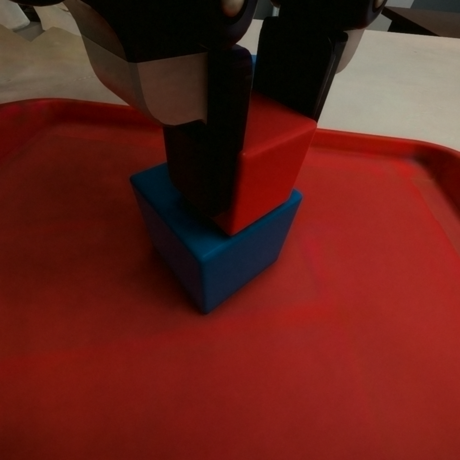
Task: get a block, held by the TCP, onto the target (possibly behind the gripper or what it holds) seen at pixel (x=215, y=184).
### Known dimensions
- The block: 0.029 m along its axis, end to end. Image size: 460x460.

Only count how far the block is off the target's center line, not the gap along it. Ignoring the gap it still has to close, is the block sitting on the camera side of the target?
Yes

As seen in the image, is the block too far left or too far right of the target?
Too far right

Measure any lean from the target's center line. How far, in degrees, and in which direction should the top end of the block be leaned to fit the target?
2° to the left

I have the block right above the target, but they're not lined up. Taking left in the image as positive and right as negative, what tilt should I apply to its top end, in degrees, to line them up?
2°

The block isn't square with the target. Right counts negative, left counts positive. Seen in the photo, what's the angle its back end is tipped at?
-2°
